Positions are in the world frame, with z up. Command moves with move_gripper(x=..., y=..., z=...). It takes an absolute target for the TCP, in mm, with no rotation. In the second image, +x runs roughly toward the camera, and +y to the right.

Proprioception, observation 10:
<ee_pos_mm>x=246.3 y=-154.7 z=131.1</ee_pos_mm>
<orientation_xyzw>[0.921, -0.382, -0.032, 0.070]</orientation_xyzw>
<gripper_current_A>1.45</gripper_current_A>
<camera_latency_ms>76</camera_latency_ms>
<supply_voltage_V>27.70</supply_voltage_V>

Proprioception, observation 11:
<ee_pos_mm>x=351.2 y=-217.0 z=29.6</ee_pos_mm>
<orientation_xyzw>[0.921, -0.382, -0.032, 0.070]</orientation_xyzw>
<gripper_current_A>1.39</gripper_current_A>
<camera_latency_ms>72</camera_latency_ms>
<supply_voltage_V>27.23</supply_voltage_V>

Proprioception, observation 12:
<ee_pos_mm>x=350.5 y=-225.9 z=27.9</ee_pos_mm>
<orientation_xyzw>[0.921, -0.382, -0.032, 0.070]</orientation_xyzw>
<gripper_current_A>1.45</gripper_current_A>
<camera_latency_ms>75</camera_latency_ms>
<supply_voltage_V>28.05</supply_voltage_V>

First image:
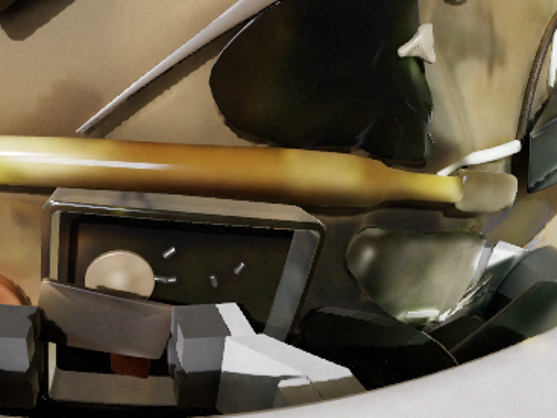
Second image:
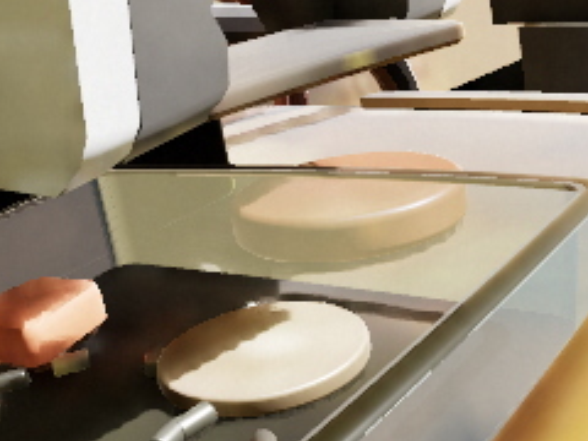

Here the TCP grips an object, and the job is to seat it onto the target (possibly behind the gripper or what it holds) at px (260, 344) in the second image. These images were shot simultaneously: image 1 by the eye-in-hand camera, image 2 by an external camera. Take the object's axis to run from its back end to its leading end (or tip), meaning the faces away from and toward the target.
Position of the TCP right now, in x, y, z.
x=350.5 y=-225.9 z=27.9
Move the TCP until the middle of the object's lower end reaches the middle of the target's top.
move_gripper(x=349.1, y=-232.5, z=3.8)
